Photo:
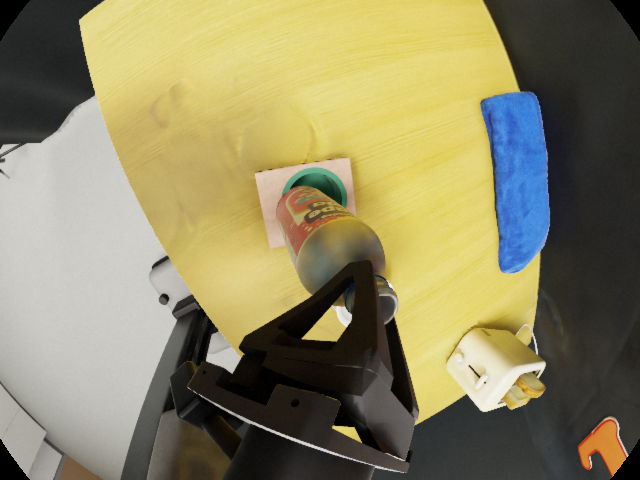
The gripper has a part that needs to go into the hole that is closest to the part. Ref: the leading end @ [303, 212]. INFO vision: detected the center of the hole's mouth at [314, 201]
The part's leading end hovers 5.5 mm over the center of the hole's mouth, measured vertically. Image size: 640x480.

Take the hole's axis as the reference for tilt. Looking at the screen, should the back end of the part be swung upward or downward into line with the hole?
upward
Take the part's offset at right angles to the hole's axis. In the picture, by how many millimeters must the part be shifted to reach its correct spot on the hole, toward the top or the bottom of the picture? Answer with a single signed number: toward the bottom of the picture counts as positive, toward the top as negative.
-12.3 mm
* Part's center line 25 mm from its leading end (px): [307, 218]
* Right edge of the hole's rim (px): [342, 200]
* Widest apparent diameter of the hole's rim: 56 px
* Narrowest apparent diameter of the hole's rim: 54 px
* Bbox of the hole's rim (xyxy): [287, 173, 341, 228]
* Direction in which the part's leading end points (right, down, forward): [-0.27, -0.37, 0.89]
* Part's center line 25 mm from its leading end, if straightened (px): [306, 216]
